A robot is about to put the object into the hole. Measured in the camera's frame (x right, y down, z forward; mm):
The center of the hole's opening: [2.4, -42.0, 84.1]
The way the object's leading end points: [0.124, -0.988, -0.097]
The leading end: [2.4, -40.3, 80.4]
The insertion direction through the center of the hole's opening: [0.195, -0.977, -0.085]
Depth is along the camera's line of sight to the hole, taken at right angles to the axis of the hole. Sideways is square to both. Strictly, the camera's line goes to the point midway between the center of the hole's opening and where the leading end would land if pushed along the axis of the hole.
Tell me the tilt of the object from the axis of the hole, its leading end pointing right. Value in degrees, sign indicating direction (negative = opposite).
-4

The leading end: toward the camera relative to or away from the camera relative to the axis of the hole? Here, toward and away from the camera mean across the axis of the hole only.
Toward

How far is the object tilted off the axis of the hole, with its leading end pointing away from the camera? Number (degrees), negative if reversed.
0
